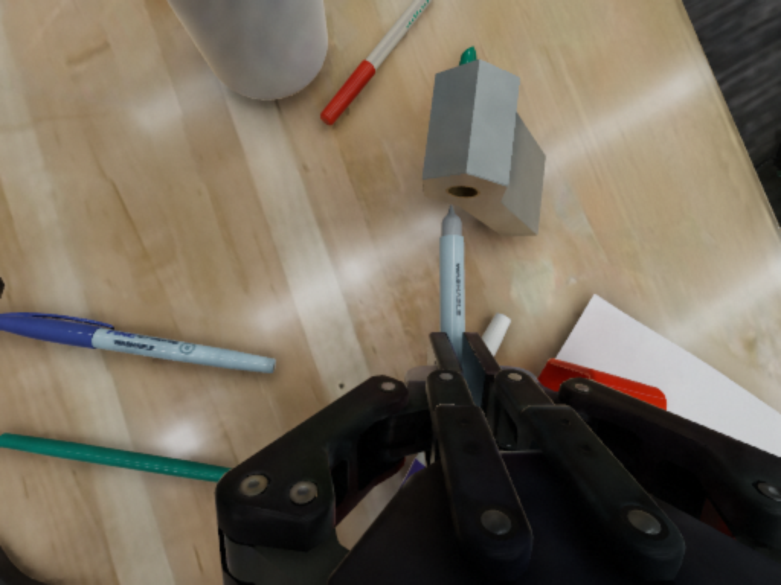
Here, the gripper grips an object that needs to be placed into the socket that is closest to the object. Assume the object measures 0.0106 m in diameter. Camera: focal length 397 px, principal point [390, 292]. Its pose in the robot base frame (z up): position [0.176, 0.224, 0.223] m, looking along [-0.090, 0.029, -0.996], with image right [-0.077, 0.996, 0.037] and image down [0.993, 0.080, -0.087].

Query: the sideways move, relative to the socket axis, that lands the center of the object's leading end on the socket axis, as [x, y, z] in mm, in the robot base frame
[0.2, 3.2, 7.0]

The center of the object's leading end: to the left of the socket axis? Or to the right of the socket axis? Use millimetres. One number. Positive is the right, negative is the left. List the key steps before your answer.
Leading end at [451, 205], socket at [463, 191]
Gap along the axis ≈ 4.0 mm
Pushed straight in, it lands at [452, 196]
Its miss has a component of 10.2 px to the left
Scale that way ≈ 2.35 px/mm
Offset = 10.2 / 2.35 = 4.3 mm
Answer: -4.3

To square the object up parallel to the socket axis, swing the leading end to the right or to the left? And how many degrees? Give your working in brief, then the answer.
Leading end at [451, 205]
50 mm back along its center line: [451, 319]
If it were straight, that would be at [437, 318]
The difference has a component of 14.4 px to the right
At about 2.38 px/mm, that's 14.4 / 2.38 = 6.1 mm
Its back end leans asin(6.1 / 50) = 7° that way, so its leading end points to the left
Answer: Right, 7°

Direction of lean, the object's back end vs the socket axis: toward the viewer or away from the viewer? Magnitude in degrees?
Toward, 1°

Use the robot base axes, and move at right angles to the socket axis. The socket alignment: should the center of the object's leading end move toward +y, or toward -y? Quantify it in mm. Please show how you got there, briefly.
Move to the right ≈ 4.3 mm, along [0.05, 0.99, 0.16]
Move away from the viewer ≈ -6.4 mm, along [0.01, 0.16, -0.99]
y: 4.3 × 0.99 + -6.4 × 0.16 = 3.2 mm
Answer: +y, 3.2 mm

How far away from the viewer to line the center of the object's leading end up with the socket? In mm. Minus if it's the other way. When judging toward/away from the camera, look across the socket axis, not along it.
-6.4

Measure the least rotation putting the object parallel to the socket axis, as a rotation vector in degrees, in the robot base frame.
[0, 2, -7]
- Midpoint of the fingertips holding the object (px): [451, 353]
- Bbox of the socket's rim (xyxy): [448, 186, 477, 197]
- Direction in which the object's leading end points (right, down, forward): [0.01, -0.99, 0.12]
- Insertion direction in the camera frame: [0.13, -0.99, 0.09]
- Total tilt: 7°
